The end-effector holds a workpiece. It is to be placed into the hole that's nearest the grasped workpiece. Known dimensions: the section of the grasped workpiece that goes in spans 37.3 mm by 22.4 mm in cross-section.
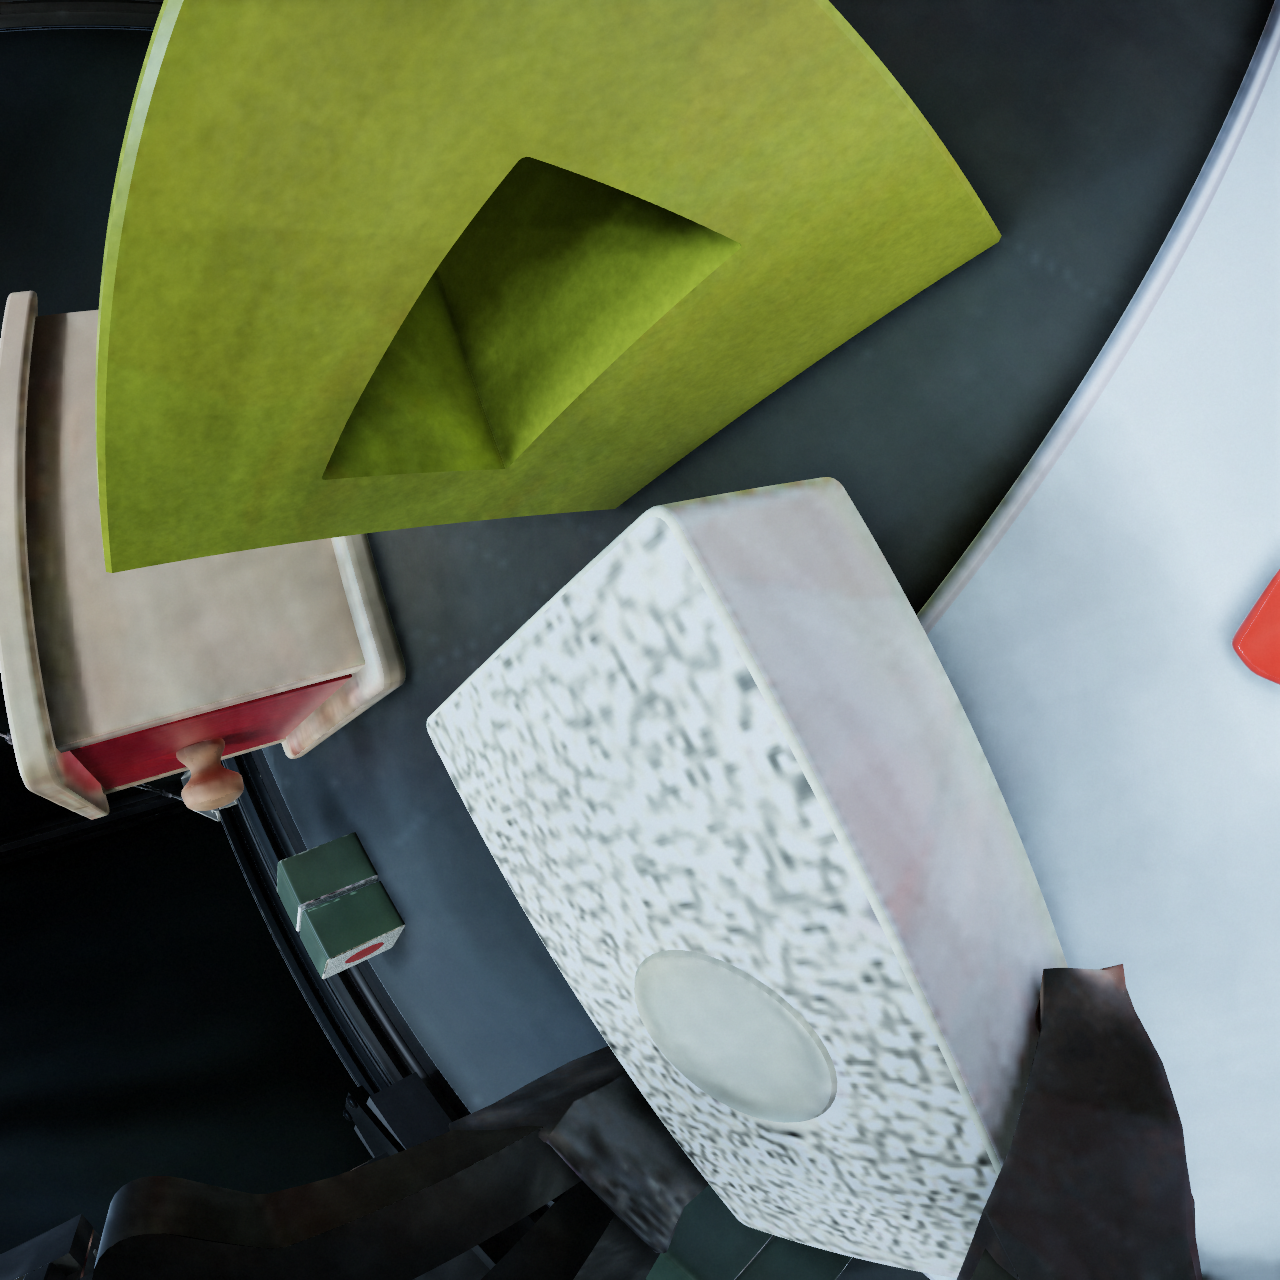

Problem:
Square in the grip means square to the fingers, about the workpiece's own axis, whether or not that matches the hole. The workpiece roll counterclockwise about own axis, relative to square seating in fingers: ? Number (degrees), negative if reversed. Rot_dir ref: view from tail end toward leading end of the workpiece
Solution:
0.4
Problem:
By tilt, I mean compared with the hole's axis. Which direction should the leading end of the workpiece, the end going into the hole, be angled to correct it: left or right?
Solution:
right
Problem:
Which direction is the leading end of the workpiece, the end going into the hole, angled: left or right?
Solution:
left
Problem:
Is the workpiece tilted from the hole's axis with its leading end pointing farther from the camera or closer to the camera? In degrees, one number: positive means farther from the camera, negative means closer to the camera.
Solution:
0.4
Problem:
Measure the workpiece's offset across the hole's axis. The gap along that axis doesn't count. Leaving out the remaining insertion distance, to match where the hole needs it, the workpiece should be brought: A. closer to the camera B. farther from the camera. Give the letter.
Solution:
A
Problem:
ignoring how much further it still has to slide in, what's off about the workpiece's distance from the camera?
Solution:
it's too far
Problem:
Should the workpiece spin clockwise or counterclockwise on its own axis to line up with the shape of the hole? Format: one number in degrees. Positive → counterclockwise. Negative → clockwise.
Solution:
-1.1
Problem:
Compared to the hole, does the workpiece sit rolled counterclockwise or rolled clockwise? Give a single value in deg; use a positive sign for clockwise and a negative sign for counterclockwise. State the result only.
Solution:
-1.1
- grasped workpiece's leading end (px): [607, 605]
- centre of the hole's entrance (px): [508, 359]
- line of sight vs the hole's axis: 56.6°
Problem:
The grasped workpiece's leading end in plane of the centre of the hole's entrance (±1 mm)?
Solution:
no
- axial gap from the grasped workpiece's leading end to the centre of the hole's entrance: 23.1 mm
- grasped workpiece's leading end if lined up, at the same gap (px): [603, 598]
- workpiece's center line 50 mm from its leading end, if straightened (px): [813, 1102]
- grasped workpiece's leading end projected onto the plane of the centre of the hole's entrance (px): [516, 377]
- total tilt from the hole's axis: 6.9°
